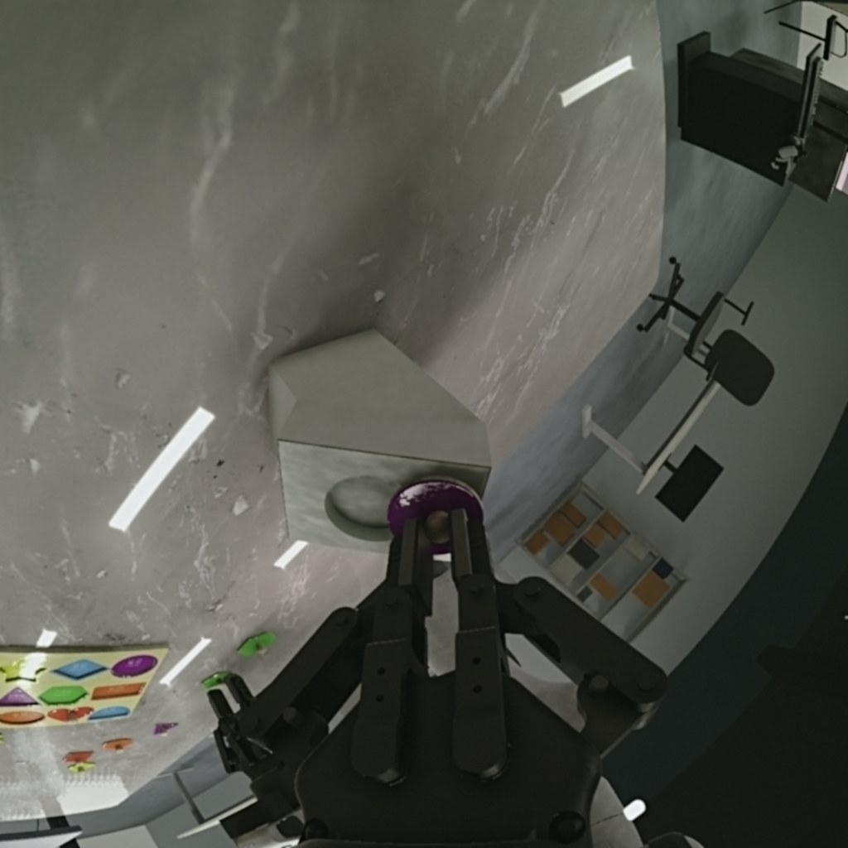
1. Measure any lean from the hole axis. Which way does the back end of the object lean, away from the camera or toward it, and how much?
Toward the camera, 9.1 degrees.
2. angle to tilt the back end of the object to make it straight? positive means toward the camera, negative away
-9.1°
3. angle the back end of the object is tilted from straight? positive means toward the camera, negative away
+9.1°
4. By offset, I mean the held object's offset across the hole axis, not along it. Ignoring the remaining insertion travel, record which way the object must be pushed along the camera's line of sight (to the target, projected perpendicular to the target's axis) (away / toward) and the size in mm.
Away, 5.4 mm
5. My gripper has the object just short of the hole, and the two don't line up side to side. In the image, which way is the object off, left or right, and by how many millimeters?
Right, 29.0 mm
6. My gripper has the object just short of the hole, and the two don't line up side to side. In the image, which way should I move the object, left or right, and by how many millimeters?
Left, 29.0 mm
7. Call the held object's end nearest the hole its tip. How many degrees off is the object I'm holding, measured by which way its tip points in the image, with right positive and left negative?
1.7°
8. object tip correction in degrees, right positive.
-1.7
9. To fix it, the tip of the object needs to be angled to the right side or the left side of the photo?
It needs to be angled to the left side.
